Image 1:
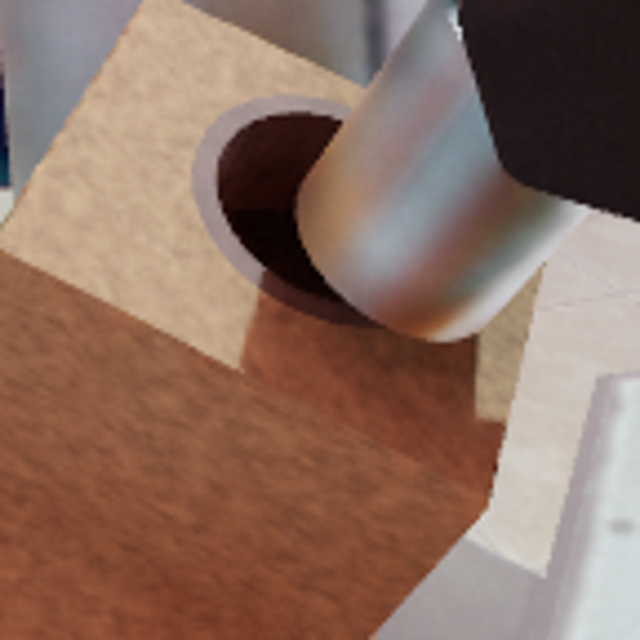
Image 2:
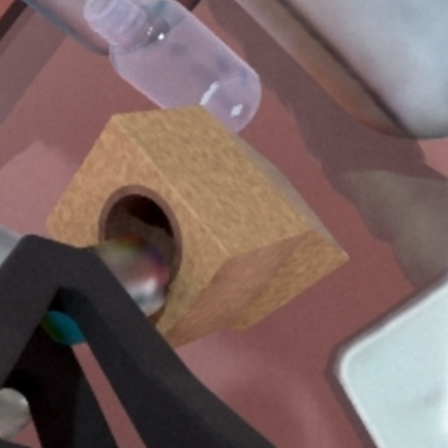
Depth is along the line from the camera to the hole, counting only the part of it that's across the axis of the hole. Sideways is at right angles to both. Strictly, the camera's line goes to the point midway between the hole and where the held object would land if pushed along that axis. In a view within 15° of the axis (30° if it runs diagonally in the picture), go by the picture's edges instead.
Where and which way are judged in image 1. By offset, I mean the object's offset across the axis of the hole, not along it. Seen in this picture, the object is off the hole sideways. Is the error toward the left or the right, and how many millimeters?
Toward the right, 5.8 mm
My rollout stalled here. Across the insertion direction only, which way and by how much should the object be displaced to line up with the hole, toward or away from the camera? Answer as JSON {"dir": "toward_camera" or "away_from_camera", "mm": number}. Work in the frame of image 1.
{"dir": "away_from_camera", "mm": 3.3}
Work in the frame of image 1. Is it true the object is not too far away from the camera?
Yes
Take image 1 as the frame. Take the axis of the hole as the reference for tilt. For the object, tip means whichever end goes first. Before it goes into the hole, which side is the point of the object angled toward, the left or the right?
It's angled toward the left.
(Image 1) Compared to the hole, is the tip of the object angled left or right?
Left.
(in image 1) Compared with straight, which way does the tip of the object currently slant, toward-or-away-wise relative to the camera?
Toward the camera
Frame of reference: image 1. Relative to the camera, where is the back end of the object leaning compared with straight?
Away from the camera
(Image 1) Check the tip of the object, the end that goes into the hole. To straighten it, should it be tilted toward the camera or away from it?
Away from it
